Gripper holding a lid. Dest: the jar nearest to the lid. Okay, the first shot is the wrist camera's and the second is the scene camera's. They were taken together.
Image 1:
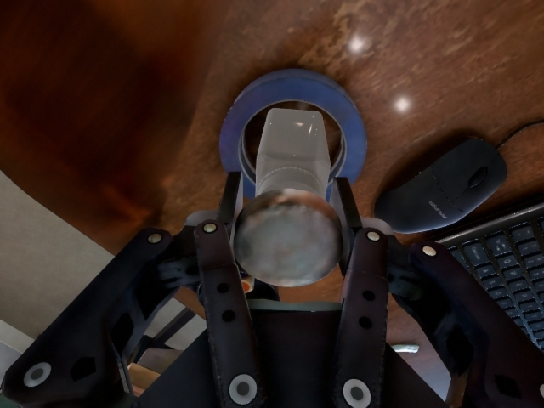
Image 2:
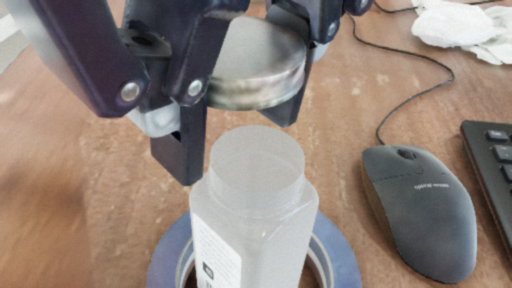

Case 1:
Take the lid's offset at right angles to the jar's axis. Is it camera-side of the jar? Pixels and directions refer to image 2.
No.

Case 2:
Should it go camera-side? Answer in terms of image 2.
Yes.

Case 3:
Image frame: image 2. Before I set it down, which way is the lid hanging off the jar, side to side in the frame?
Left

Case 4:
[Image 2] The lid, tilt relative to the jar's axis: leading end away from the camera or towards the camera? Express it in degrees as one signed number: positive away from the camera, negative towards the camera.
-1
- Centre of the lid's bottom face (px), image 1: (287, 233)
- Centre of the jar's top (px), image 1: (289, 210)
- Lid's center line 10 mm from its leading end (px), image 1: (287, 249)
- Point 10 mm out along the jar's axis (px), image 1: (289, 222)
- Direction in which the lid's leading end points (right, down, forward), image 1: [0.06, -0.56, 0.83]
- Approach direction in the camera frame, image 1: [0.07, -0.57, 0.82]
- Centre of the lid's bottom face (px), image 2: (237, 71)
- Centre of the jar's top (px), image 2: (257, 155)
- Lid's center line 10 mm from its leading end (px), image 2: (237, 44)
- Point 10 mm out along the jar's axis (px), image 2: (259, 136)
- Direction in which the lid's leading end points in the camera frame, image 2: [-0.05, 0.75, 0.66]
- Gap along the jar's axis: 32.2 mm
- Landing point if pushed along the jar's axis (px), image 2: (235, 142)
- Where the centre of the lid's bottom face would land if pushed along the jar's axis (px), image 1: (289, 192)

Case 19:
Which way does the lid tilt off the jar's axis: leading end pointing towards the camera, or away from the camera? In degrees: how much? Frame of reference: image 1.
Away, 1°
